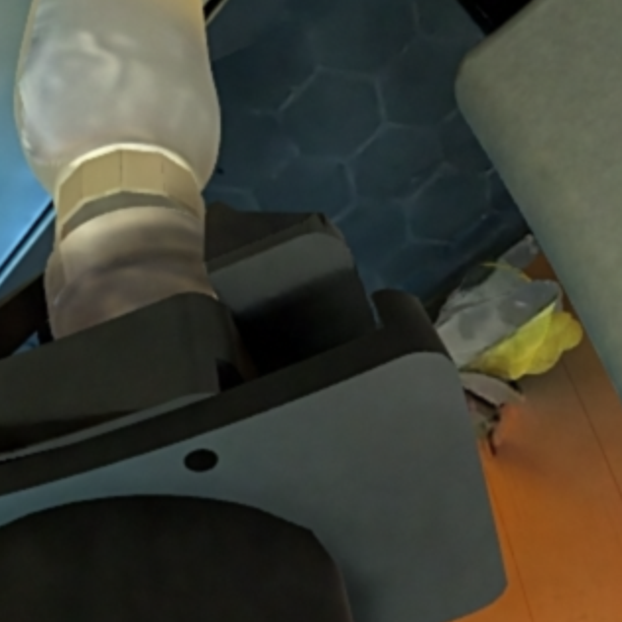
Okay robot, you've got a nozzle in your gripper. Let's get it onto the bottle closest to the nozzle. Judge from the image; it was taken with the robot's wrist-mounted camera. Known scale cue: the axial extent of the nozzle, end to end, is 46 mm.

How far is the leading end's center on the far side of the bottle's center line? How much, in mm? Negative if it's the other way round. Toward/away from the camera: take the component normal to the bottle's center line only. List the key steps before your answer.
Leading end at [133, 269], bottle at [131, 246]
Gap along the axis ≈ 8.0 mm
Pushed straight on, it lands at [132, 246]
Its miss has a component of 0.1 px further from the camera
Scale that way ≈ 2.82 px/mm
Offset = 0.1 / 2.82 = 0.0 mm
Answer: 0.0
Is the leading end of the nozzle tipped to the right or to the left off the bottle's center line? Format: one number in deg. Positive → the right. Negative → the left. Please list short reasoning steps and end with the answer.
Leading end at [133, 269]
10 mm back along its center line: [138, 300]
If it were straight, that would be at [134, 300]
The difference has a component of 3.9 px to the right
At about 4.29 px/mm, that's 3.9 / 4.29 = 0.9 mm
Its tail end leans asin(0.9 / 10) = 5° that way, so its leading end points to the left
Answer: -5
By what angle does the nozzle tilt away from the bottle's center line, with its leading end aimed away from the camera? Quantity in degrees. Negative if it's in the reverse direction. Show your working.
Leading end at [133, 269]
10 mm back along its center line: [138, 300]
If it were straight, that would be at [134, 300]
The difference has a component of 0.6 px further from the camera
At about 2.79 px/mm, that's 0.6 / 2.79 = 0.2 mm
Its tail end leans asin(0.2 / 10) = 1° that way, so its leading end points nearer to the camera
Answer: -1
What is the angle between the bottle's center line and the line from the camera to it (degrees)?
45
